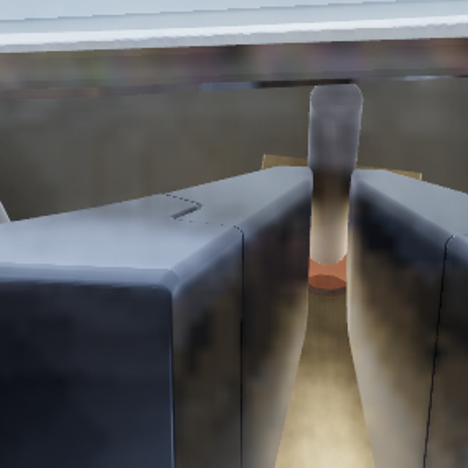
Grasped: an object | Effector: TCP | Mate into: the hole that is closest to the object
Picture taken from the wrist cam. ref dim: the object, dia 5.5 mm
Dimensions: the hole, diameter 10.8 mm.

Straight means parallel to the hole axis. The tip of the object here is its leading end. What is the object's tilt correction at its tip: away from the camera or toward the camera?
The tip needs 4° away from the camera.

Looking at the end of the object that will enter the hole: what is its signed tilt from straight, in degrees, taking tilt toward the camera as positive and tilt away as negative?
4°
